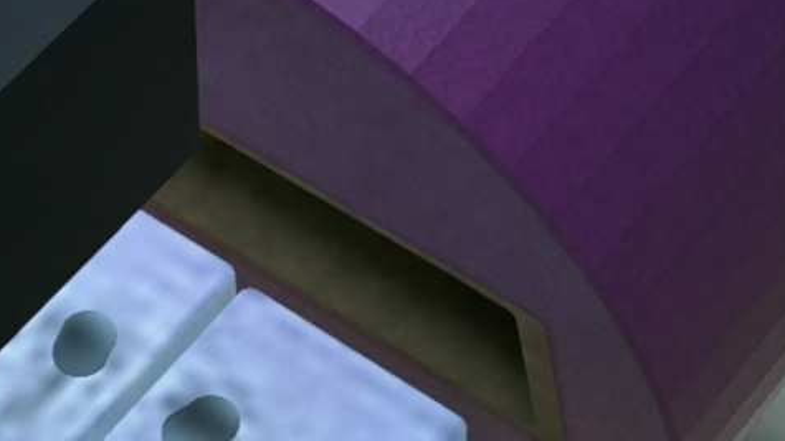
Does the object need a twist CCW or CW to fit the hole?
It needs a 7° twist CCW.
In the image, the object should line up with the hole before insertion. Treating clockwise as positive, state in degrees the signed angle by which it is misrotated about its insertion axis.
+7°
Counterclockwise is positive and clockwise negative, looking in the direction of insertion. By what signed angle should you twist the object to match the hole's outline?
+7°
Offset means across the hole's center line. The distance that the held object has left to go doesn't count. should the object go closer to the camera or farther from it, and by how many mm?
farther from the camera, 2 mm
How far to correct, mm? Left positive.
3 mm
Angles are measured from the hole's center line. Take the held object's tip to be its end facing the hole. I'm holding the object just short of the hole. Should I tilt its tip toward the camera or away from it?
Toward the camera.
